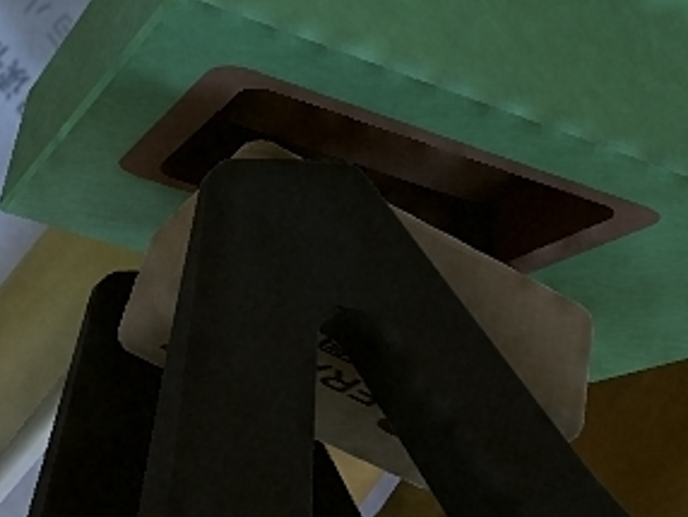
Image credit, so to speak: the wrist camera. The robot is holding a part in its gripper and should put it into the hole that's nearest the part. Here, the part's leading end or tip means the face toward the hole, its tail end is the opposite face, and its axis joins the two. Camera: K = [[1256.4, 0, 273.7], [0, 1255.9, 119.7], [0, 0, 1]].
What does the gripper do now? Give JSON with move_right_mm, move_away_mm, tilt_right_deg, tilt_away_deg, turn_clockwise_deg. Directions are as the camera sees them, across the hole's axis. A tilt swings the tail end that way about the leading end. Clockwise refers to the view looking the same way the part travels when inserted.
{"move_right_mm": 0.2, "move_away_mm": -3.0, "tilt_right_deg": 5, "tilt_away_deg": 12, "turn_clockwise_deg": -1}
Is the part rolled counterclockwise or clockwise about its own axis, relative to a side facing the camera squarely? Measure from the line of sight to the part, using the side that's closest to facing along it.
Clockwise
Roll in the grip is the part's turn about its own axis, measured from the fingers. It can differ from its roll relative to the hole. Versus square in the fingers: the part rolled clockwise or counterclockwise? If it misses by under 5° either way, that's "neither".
neither
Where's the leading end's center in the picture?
(368, 268)
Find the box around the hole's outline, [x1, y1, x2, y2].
[152, 82, 626, 273]
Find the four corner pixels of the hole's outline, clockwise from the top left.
(152, 171), (249, 82), (626, 212), (479, 273)
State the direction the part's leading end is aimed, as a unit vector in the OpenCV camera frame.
[0.24, -0.77, 0.59]
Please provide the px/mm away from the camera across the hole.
3.9
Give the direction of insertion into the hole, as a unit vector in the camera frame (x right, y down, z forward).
[0.15, -0.89, 0.42]
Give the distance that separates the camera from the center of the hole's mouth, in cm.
12.6 cm
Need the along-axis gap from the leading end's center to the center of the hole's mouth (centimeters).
0.7 cm
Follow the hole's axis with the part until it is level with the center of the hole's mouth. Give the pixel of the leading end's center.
(377, 202)
